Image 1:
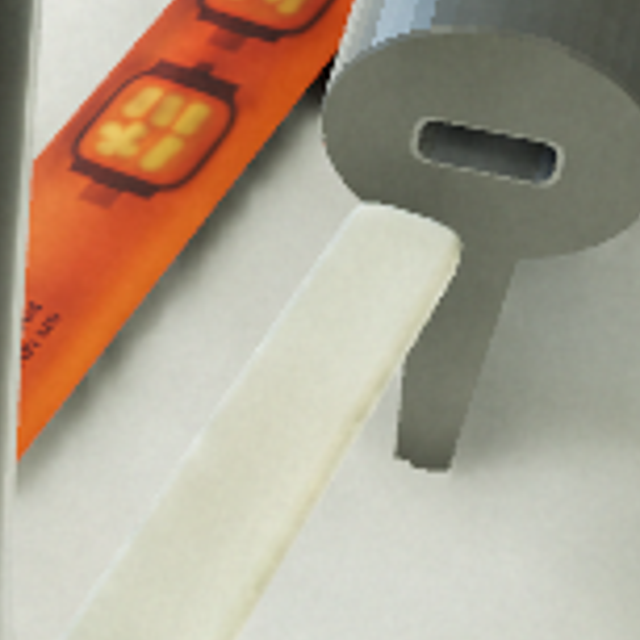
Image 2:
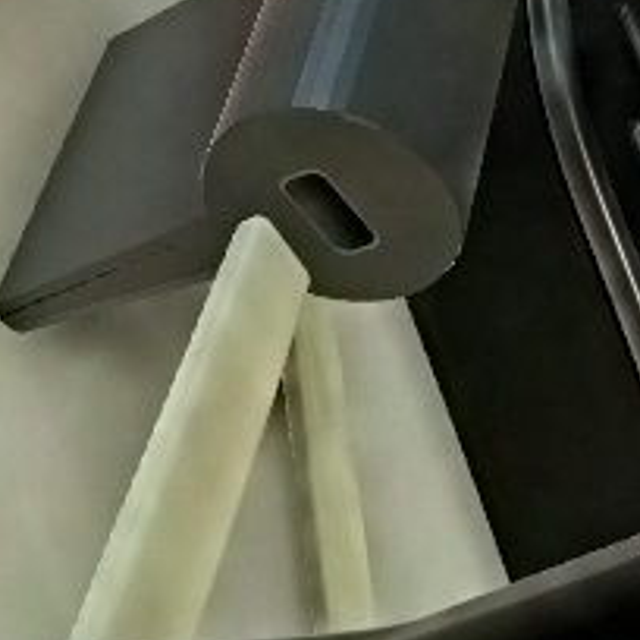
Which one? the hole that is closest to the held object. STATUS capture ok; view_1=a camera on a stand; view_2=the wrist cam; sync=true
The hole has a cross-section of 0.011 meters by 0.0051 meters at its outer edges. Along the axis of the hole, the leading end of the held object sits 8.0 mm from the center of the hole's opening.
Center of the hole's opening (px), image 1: (486, 151)

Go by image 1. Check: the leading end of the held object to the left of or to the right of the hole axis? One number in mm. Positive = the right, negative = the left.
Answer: -4.1

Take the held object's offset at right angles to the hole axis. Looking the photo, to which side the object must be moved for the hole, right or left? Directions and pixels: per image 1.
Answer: Right
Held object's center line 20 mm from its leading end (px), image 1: (316, 376)
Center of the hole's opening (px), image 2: (329, 212)

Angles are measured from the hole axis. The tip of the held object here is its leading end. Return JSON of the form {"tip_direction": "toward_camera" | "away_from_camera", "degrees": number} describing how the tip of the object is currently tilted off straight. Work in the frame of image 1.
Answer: {"tip_direction": "away_from_camera", "degrees": 11}

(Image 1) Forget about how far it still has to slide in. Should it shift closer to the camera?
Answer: Yes

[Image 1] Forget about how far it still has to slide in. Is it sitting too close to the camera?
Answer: No
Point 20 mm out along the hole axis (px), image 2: (283, 363)
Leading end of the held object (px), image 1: (413, 224)
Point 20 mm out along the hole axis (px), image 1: (438, 343)
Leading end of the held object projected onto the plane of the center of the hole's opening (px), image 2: (295, 189)
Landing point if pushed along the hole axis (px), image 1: (432, 152)

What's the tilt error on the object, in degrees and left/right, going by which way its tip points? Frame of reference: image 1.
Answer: 11° right

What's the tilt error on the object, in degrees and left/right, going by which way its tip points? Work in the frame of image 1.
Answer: 11° right
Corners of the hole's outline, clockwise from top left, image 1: (422, 117), (560, 145), (550, 186), (415, 158)
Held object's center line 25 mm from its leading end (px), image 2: (221, 400)
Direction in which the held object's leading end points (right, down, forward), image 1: [0.53, -0.56, 0.64]
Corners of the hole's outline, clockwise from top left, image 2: (278, 183), (318, 169), (380, 241), (340, 253)
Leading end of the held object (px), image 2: (276, 246)
